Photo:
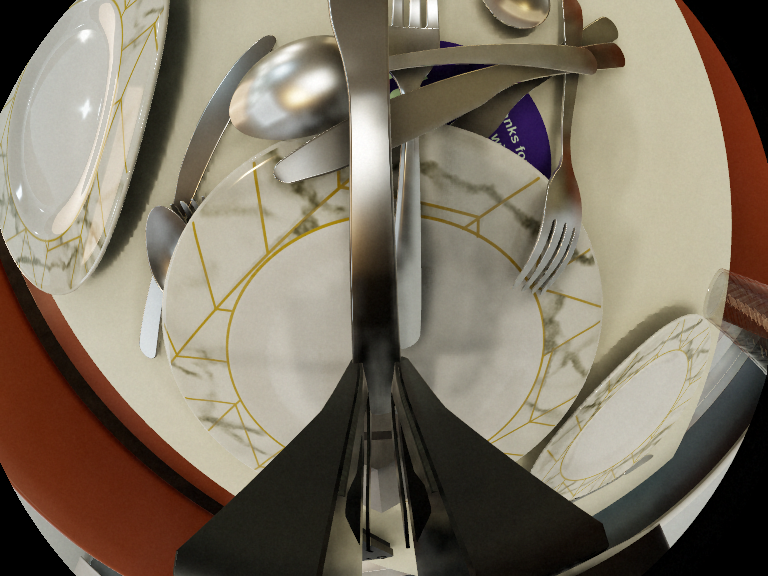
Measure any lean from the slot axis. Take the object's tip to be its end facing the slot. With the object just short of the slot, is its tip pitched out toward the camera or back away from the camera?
Back away from the camera
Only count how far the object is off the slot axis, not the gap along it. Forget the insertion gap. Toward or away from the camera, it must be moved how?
Away from the camera
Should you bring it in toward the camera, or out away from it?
Out away from it
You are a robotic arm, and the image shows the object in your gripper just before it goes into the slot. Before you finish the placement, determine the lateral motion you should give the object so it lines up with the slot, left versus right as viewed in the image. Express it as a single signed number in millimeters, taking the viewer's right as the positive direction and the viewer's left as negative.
-2.0 mm
